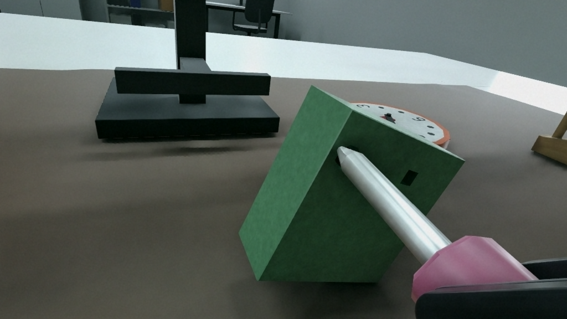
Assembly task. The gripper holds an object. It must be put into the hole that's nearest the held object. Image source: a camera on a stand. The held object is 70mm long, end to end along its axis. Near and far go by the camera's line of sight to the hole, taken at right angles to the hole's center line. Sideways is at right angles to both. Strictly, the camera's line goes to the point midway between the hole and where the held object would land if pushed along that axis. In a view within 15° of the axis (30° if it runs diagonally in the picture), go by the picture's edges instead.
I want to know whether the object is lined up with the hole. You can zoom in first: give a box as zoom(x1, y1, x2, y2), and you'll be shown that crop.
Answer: zoom(300, 120, 420, 240)
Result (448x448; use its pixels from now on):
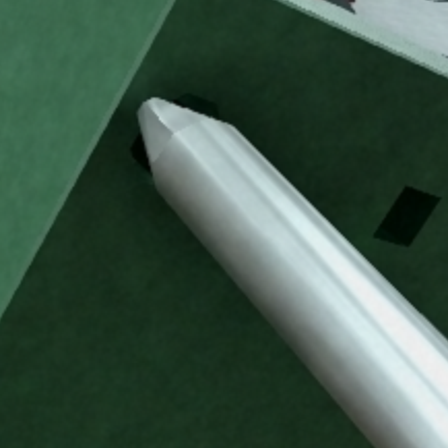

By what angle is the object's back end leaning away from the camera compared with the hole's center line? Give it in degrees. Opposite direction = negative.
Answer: 4.2

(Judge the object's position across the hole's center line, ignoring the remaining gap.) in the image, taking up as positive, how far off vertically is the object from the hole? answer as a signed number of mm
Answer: +0.6 mm

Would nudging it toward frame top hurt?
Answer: Yes

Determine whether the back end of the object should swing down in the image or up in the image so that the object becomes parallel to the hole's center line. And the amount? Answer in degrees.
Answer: Up, 5.4°

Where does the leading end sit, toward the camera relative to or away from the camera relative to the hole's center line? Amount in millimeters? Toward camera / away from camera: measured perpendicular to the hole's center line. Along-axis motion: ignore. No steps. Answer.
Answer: Toward, 6.2 mm

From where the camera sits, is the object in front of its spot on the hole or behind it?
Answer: in front
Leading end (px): (148, 108)
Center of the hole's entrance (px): (177, 142)
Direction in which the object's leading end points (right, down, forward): [-0.37, -0.57, 0.73]
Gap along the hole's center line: 1.2 mm
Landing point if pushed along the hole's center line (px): (141, 102)
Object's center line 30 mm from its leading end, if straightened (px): (412, 329)
